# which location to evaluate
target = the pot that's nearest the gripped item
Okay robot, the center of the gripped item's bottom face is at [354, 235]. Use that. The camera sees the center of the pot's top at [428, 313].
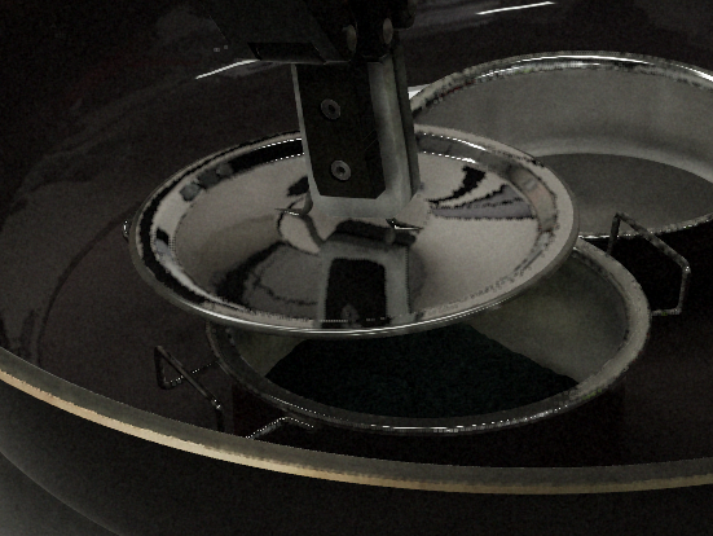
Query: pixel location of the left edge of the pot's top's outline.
[202, 315]
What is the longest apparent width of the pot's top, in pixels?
447 px
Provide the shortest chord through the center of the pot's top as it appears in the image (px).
219 px
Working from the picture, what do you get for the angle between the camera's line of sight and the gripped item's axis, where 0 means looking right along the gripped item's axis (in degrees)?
62°
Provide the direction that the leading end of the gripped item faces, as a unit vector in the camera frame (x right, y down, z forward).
[0.05, 0.87, 0.49]
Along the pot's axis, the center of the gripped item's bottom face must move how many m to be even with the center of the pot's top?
0.0201 m
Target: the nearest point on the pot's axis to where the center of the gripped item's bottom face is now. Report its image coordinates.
[427, 234]
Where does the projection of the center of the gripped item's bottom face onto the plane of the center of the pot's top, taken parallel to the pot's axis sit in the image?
[356, 314]
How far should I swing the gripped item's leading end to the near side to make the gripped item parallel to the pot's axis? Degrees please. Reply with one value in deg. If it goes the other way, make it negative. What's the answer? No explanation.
-1
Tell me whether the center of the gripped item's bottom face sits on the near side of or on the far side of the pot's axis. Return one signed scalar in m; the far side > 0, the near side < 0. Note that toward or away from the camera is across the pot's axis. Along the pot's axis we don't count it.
-0.0003
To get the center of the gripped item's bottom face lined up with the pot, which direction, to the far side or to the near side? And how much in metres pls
Far side, 0.0003 m
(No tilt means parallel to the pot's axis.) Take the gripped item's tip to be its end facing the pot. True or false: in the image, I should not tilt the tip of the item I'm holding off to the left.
False
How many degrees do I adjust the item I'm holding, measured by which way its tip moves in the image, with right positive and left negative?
-2°
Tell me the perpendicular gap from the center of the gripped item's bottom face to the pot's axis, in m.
0.0160 m
